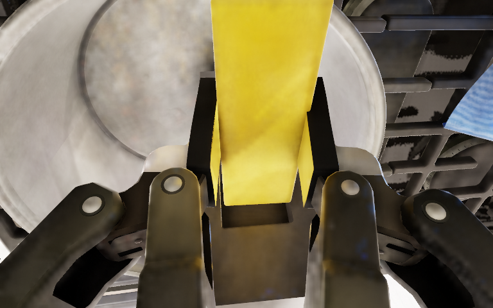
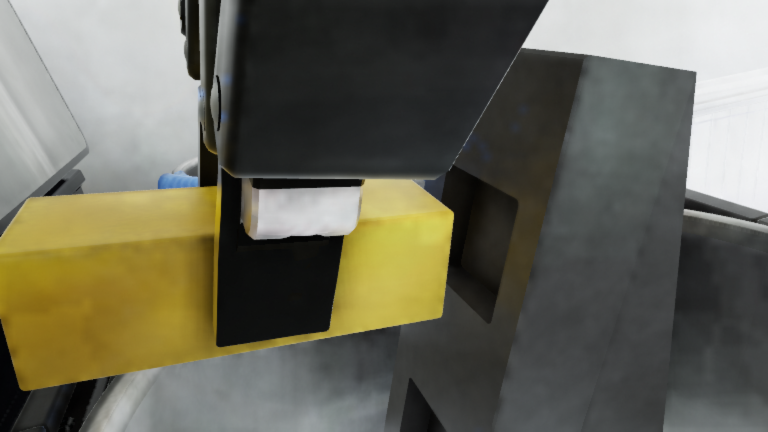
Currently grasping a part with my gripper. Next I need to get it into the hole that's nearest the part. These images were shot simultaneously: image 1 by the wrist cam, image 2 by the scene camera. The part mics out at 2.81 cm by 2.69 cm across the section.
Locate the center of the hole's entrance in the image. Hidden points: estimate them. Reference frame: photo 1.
(254, 194)

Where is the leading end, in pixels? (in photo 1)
(255, 179)

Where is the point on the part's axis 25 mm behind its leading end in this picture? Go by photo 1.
(257, 139)

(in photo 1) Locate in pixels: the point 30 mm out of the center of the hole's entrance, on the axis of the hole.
(257, 157)

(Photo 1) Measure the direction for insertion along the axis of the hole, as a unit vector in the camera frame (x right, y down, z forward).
[-0.02, 0.60, 0.80]

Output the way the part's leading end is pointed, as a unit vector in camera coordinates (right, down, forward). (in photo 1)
[-0.02, 0.67, 0.74]

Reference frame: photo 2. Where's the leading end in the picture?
(423, 241)

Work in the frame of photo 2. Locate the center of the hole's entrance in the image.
(467, 238)

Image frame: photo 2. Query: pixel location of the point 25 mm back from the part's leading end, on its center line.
(323, 253)

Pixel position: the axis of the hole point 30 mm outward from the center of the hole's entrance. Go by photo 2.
(356, 241)

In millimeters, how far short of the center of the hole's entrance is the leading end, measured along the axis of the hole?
12.6 mm

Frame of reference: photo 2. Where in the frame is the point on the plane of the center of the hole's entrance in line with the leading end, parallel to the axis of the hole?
(467, 240)

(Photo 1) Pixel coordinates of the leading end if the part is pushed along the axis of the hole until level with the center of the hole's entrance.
(254, 193)

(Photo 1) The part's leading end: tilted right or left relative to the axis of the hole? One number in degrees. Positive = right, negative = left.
+1

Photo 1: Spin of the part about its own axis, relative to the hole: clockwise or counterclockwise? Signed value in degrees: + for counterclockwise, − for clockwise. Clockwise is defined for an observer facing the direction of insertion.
-2

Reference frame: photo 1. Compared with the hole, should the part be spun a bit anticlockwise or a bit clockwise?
anticlockwise

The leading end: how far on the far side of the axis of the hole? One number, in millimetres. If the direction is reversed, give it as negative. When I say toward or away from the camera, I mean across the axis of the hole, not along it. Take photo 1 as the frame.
+0.5

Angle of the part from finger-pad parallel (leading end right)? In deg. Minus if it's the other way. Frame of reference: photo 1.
-1

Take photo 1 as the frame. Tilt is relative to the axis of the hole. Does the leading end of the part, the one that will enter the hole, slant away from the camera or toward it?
toward

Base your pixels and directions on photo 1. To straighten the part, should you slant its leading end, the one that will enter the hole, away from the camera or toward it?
away

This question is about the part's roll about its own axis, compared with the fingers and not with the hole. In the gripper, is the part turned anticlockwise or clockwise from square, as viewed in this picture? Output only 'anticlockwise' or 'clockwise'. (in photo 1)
anticlockwise

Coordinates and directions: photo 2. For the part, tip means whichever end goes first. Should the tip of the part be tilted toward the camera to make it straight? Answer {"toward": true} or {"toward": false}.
{"toward": false}

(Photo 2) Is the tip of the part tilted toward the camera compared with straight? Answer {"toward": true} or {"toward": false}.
{"toward": true}
